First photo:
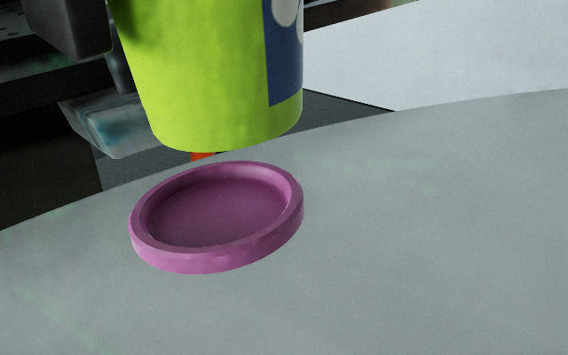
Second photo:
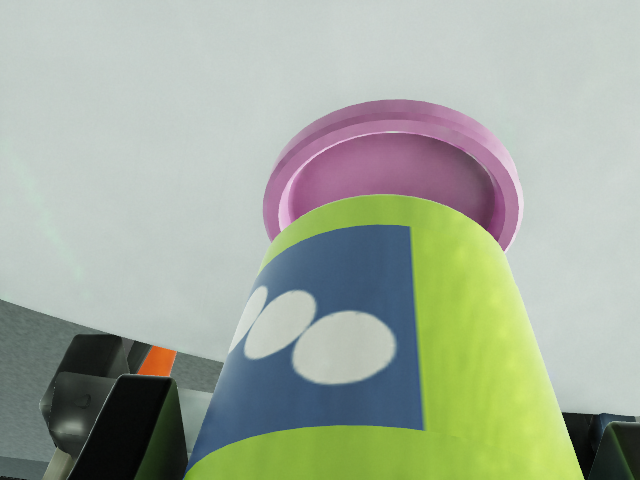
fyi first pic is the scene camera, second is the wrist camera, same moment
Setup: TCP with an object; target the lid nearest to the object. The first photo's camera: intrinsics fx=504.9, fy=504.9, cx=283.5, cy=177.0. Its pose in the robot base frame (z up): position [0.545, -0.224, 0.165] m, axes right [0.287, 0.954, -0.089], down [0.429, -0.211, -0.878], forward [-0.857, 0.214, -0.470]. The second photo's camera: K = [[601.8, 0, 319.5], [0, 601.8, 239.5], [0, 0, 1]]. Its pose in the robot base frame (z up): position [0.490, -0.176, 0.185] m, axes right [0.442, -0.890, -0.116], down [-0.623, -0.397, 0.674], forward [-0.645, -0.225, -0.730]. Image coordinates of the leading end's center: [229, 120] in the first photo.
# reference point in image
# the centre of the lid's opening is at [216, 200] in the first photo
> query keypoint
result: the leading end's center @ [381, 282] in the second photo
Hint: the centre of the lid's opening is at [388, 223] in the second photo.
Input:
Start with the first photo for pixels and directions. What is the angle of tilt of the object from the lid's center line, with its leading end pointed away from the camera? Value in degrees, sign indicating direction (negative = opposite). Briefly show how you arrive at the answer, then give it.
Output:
If it were straight, the object would be seen about 69° from end-on
It's seen about 69° from end-on
Its back end leans 69 - 69 = 0°
Final answer: 0
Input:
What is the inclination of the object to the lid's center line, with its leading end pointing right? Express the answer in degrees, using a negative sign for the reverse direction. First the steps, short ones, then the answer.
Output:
Leading end at [229, 120]
20 mm back along its center line: [216, 36]
If it were straight, that would be at [216, 36]
The difference has a component of 0.2 px right
At about 4.49 px/mm, that's 0.2 / 4.49 = 0.0 mm
Its back end leans asin(0.0 / 20) = 0° that way
Final answer: 0
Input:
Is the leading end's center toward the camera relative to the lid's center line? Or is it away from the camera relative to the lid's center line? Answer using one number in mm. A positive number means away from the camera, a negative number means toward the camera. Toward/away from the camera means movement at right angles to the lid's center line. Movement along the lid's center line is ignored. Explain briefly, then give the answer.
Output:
The first photo: leading end at [229, 120], lid at [216, 200]
The second photo: leading end at [381, 282], lid at [388, 223]
Let g be the gap along the axis, d the offset away from the first photo's camera, and s the offset to the right in the first photo
s ≈ 6.5 mm
In the first photo it looks 18.4 mm out along the axis: 0.87 g + 0.49 d - 0.01 s = 18.4
In the second photo it looks -0.6 mm across the axis (right is positive): -0.58 d - 0.82 s = -0.6
Solving: g = 25.8 mm, d = -8.2 mm
Final answer: -8.2
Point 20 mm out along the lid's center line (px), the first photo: [204, 134]
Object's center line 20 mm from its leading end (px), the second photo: [374, 394]
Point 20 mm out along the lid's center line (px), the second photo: [384, 299]
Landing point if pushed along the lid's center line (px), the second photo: [387, 180]
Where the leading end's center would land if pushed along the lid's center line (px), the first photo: [242, 211]
